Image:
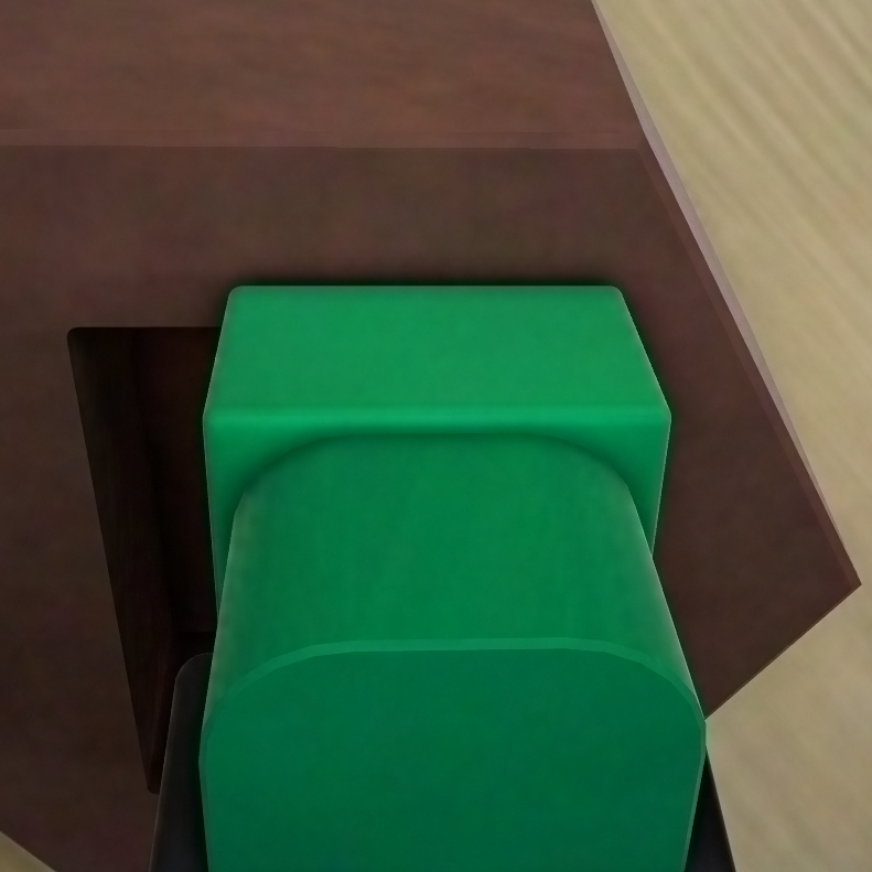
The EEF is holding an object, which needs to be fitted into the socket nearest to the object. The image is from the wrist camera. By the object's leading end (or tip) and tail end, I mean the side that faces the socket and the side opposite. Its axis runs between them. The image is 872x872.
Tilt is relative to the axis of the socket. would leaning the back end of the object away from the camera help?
yes
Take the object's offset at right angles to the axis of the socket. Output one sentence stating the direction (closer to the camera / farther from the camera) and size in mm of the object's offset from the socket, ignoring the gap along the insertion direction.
The object is 6.9 mm closer to the camera.
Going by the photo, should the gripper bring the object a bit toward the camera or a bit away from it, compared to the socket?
A bit away from the camera, 6.9 mm.
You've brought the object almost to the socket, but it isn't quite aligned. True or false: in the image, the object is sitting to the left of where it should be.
False
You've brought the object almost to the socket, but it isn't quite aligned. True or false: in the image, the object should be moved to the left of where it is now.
True
